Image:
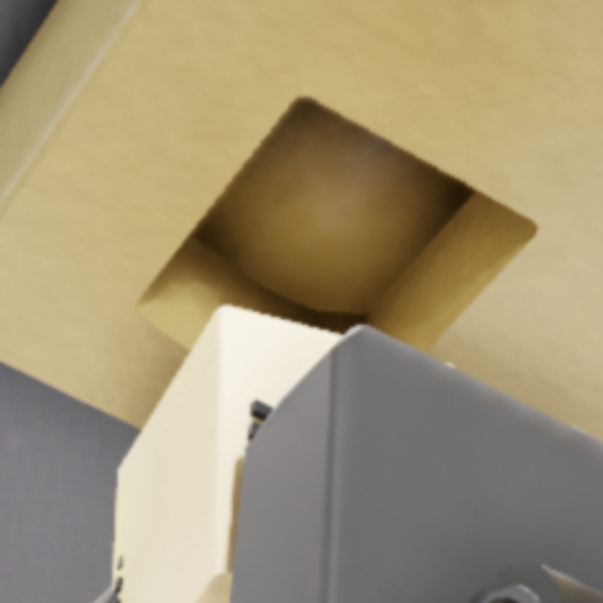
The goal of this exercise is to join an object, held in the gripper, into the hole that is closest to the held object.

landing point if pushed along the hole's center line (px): (286, 337)
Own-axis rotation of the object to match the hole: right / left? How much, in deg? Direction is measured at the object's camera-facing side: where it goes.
right, 9°
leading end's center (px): (278, 424)
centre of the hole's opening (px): (324, 277)
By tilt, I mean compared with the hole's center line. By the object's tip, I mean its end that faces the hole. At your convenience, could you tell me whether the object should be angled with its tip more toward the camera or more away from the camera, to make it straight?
Away
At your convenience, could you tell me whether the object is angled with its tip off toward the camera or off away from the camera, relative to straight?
Toward
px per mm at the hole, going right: 18.4
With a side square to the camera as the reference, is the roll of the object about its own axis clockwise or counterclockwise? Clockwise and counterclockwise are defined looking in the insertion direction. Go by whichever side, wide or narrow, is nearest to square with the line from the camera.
clockwise
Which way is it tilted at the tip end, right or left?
left
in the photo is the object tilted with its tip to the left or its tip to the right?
left
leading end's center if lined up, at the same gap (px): (317, 364)
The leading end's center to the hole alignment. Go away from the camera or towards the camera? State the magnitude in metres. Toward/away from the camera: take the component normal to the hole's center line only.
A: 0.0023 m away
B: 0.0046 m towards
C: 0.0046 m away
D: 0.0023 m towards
B
